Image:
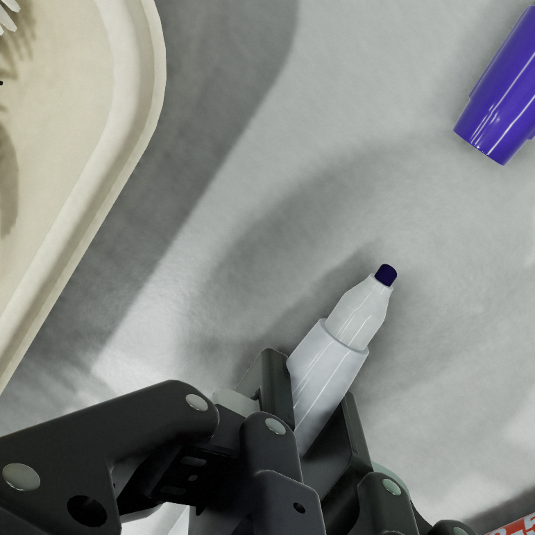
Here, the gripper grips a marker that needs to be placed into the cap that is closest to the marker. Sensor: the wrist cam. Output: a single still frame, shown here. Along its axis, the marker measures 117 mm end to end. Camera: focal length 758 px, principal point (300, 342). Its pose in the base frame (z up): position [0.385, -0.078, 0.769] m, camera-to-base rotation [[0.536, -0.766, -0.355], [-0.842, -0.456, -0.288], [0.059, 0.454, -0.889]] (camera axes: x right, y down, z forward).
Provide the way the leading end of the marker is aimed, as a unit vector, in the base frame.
[1.00, 0.01, -0.04]

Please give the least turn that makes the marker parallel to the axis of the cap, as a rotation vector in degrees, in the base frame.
[0, -2, -1]

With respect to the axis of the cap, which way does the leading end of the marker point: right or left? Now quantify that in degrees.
1.2 deg left

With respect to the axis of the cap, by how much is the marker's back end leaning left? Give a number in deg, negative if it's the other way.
-1.2

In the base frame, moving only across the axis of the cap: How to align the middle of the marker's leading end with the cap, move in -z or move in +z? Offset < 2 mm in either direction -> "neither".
neither

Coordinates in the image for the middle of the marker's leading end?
(392, 265)

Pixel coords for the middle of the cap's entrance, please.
(477, 148)

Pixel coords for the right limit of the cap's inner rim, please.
(500, 164)

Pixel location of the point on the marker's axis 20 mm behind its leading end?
(347, 331)

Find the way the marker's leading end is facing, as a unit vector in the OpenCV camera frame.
[0.53, -0.79, -0.32]

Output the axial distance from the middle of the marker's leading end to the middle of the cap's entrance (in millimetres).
33

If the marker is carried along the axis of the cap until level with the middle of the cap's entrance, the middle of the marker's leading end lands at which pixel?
(477, 147)

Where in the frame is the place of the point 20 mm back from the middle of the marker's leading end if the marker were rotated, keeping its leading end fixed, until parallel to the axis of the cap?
(346, 329)
